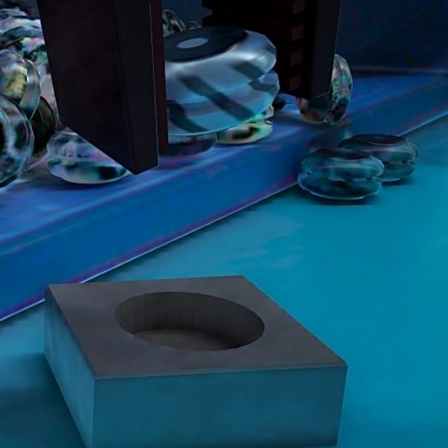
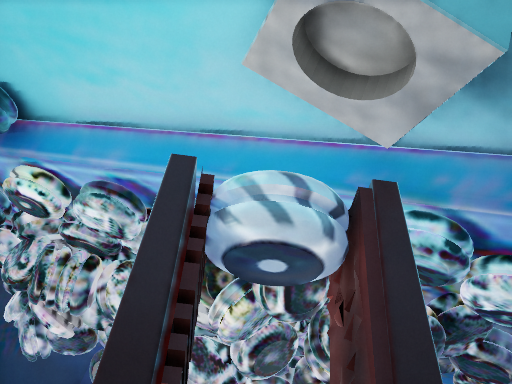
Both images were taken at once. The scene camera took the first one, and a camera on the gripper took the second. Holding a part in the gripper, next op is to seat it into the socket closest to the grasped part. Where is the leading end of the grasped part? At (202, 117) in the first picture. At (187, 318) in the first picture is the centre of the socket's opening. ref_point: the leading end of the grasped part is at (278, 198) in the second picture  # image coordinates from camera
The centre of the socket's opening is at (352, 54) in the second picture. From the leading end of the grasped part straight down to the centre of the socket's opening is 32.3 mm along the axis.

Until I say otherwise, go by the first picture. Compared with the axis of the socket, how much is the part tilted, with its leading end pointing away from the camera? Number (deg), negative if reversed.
11
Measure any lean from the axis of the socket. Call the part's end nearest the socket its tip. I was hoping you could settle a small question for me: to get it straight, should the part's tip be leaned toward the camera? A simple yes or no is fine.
Yes
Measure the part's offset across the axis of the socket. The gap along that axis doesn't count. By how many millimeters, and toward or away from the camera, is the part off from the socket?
4 mm away from the camera.
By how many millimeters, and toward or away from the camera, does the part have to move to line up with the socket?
4 mm toward the camera.
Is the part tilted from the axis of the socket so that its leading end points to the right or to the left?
Right
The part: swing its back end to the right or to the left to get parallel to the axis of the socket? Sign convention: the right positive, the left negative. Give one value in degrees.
11
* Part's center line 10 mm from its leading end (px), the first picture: (194, 55)
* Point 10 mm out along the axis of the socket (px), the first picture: (191, 261)
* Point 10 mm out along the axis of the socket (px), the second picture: (336, 92)
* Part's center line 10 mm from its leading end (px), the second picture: (273, 254)
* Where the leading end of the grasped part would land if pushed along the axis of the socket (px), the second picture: (334, 62)
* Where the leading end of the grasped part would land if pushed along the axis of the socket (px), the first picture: (188, 308)
